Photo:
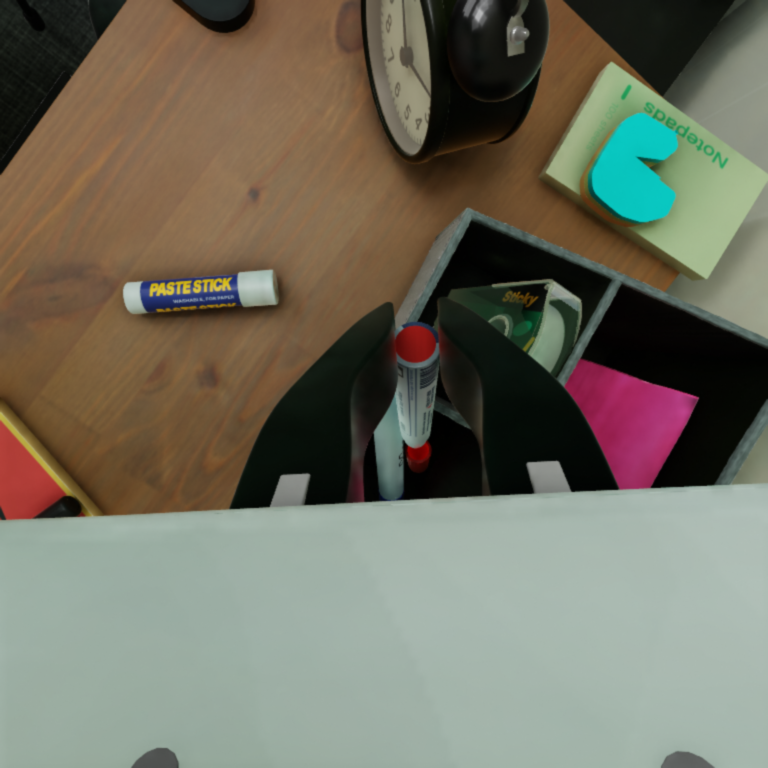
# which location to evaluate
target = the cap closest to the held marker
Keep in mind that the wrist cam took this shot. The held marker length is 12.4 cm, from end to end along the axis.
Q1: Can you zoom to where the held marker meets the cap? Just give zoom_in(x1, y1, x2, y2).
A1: zoom_in(360, 400, 460, 500)
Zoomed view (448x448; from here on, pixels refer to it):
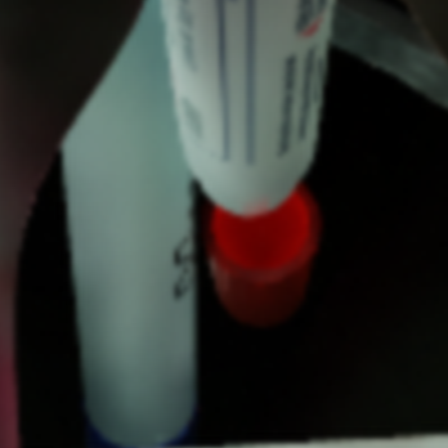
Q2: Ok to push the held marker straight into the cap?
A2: Yes. It's lined up and straight, so slide it straight in.
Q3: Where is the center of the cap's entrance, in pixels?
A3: [260, 223]
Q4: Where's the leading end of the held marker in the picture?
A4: [248, 205]
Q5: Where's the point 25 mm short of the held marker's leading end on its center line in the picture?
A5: [248, 148]
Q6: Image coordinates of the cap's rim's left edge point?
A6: [212, 224]
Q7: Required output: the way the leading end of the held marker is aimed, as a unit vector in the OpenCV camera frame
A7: [0.06, 0.38, 0.92]
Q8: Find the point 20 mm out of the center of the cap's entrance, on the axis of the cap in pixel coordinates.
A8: [260, 181]
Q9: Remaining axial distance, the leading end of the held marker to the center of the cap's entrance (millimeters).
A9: Can't tell exactly when looking along the axis: roughly 0 to 17 mm. A side view would settle it.
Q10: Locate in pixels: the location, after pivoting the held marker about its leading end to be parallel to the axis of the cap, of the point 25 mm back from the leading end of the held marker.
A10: [246, 149]
